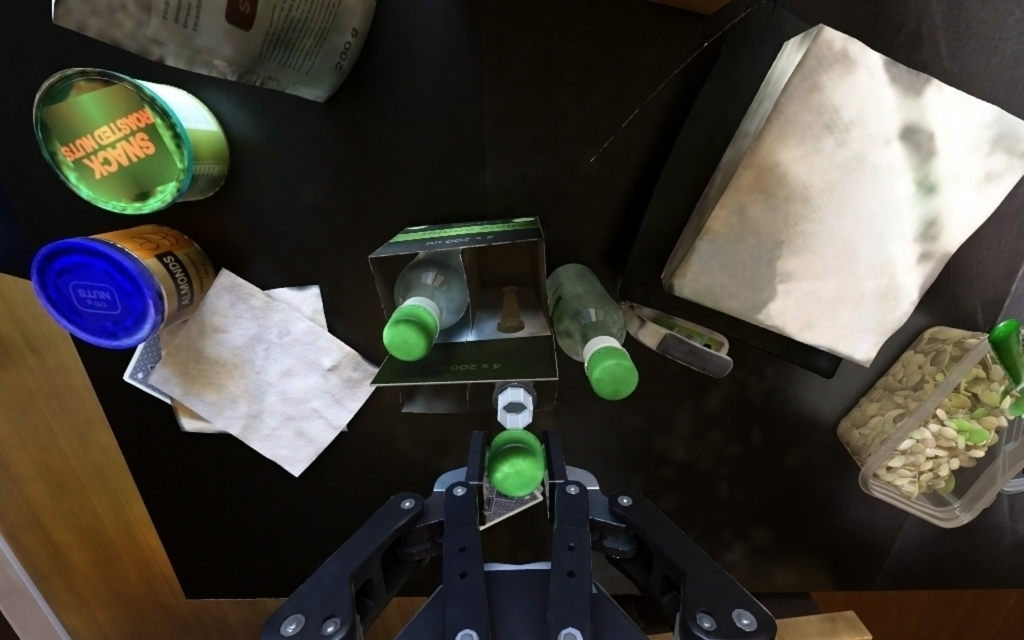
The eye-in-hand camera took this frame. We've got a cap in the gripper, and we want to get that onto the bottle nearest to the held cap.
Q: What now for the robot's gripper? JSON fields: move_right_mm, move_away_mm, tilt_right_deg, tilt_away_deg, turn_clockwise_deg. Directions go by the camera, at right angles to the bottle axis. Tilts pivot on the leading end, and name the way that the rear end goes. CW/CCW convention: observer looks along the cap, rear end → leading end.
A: {"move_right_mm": 0.2, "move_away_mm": 1.8, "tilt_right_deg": 0, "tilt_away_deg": 15, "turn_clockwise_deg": 0}
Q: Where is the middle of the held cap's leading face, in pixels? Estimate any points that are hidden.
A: [515, 454]
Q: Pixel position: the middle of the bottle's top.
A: [515, 414]
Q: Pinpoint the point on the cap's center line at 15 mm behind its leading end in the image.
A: [516, 469]
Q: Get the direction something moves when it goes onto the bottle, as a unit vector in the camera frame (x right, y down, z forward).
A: [-0.01, -0.37, 0.93]
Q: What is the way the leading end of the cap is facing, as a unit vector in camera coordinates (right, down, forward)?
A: [0.00, -0.11, 0.99]
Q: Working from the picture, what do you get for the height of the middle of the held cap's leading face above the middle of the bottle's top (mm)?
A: 34.6 mm
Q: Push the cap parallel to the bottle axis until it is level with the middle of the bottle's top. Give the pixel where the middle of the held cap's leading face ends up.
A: [514, 412]
